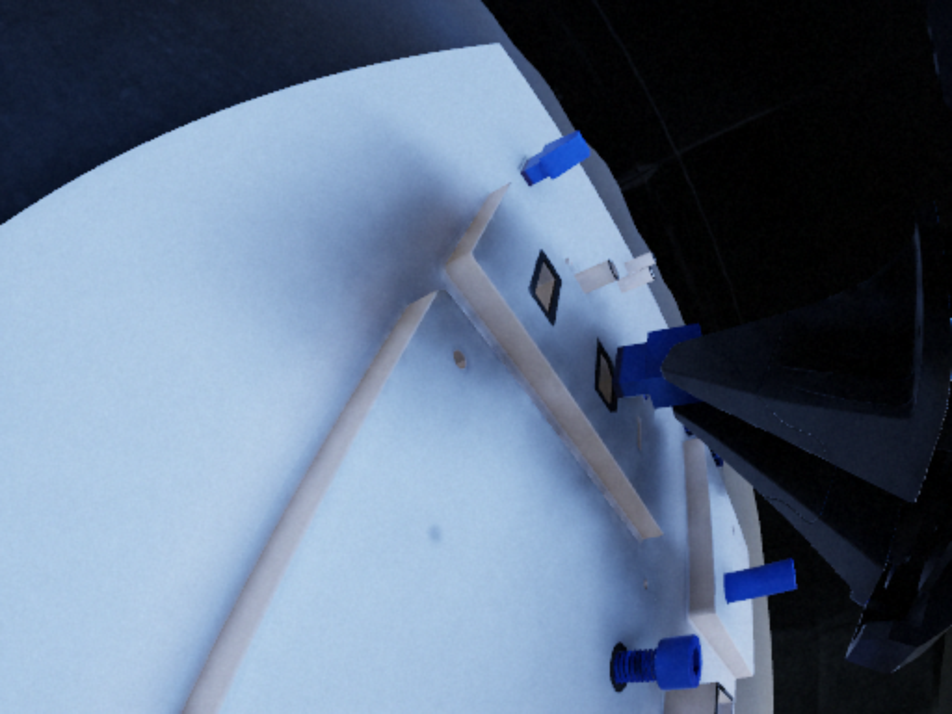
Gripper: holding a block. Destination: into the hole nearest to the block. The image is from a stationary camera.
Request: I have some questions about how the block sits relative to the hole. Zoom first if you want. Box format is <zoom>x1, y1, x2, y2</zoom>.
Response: <zoom>520, 290, 710, 480</zoom>
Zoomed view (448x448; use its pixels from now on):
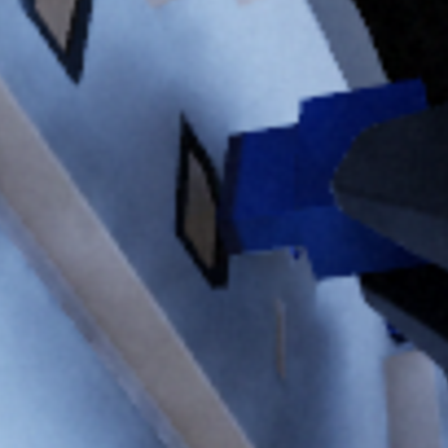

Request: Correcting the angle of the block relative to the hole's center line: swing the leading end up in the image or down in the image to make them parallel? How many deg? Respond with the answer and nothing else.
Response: down, 9.6°

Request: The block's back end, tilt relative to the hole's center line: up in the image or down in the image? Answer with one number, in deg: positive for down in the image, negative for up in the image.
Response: 9.6

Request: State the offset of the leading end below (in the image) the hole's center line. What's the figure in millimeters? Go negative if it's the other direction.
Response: -0.1
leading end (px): [231, 199]
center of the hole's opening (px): [204, 209]
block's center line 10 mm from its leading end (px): [305, 187]
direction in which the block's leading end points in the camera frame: [-0.83, 0.16, 0.53]
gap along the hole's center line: 3.9 mm
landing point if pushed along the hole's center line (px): [203, 208]
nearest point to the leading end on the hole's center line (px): [231, 200]
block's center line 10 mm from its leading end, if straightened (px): [302, 174]
